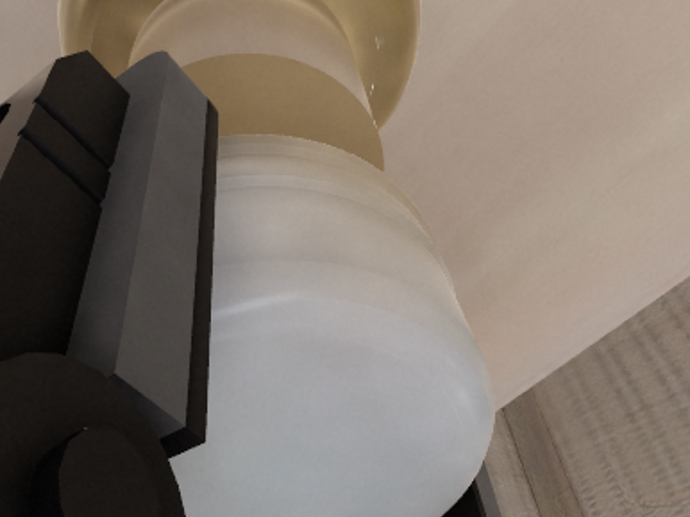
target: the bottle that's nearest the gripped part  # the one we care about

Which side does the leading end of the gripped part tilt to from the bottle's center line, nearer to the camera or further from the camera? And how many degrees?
further, 3.7 degrees
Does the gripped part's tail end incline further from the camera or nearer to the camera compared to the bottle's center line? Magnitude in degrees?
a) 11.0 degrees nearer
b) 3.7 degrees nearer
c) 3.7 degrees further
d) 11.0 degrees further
b
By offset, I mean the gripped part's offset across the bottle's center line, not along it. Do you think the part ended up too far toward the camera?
No
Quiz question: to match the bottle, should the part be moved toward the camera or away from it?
Toward it
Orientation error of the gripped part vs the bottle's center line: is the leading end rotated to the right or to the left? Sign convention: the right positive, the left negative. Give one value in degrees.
-3.6
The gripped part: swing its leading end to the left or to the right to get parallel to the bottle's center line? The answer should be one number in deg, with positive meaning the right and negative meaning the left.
3.6
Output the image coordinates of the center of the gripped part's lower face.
[245, 303]
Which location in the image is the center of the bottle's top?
[244, 181]
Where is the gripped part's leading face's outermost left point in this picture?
[53, 318]
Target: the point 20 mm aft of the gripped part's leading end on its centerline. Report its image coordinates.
[265, 463]
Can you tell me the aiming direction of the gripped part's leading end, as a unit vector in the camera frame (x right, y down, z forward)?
[-0.06, -0.58, 0.82]
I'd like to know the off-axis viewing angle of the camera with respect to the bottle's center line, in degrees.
35.7 degrees
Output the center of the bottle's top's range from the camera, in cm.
9.0 cm
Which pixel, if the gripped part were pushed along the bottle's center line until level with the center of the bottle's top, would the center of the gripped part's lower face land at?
[241, 192]
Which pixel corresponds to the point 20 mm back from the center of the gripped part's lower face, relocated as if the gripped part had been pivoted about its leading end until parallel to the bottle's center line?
[250, 472]
